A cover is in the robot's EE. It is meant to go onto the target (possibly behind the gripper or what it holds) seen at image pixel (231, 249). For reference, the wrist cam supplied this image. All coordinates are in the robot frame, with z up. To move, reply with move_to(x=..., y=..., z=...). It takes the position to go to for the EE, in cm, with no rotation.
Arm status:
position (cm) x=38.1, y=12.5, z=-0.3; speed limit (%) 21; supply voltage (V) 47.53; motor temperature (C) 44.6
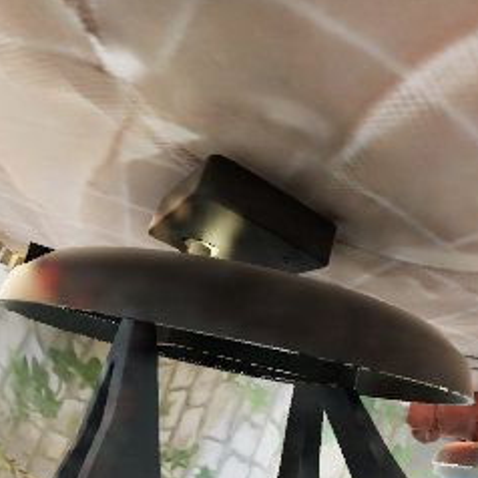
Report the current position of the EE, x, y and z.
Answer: x=38.1, y=12.5, z=-0.3
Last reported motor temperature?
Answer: 44.6 C
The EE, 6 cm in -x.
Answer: move_to(x=32.1, y=12.5, z=-0.3)
